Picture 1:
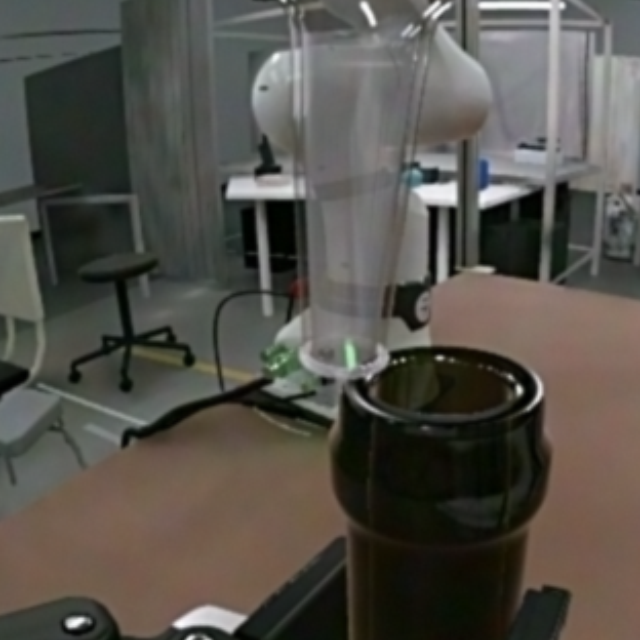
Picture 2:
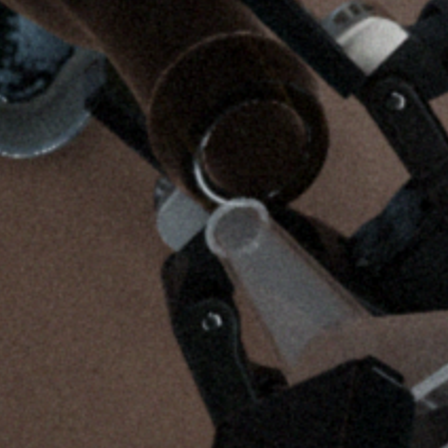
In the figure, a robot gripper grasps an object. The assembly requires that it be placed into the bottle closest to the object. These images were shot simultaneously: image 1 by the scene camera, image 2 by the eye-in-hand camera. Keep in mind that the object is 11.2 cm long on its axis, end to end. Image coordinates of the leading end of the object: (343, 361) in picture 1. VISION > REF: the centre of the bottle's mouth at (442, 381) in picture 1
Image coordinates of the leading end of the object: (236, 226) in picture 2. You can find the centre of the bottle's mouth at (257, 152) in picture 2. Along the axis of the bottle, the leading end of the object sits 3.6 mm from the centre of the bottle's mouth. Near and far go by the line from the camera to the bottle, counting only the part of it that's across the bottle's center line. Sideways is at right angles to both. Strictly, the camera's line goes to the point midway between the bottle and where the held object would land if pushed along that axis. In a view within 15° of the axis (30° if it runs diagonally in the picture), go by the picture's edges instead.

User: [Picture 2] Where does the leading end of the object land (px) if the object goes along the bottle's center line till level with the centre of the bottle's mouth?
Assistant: (230, 215)
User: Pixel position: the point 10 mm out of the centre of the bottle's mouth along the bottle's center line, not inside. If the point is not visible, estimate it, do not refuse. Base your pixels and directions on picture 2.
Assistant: (275, 180)
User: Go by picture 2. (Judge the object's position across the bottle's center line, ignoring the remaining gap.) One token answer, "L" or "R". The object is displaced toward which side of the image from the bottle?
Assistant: L
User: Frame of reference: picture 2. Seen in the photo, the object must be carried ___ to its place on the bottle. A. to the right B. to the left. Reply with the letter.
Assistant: A
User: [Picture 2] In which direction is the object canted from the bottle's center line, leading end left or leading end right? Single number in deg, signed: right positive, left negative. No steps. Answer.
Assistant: -5.3
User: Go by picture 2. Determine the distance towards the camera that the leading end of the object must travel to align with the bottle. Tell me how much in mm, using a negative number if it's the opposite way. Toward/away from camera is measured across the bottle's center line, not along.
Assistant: 9.2
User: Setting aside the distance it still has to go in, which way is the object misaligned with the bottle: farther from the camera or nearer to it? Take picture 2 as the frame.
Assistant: Farther
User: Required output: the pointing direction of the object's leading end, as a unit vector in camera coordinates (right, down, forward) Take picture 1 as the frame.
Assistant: [-0.08, 0.85, 0.52]
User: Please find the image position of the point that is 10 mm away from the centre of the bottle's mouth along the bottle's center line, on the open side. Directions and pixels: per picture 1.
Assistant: (444, 313)
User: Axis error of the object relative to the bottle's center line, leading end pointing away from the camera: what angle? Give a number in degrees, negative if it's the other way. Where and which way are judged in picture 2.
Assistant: 0.6
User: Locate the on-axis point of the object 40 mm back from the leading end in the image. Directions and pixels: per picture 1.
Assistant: (359, 58)
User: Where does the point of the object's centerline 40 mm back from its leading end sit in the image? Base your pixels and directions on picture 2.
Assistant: (330, 349)
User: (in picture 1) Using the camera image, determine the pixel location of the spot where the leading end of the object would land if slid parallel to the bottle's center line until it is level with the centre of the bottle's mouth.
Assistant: (345, 385)
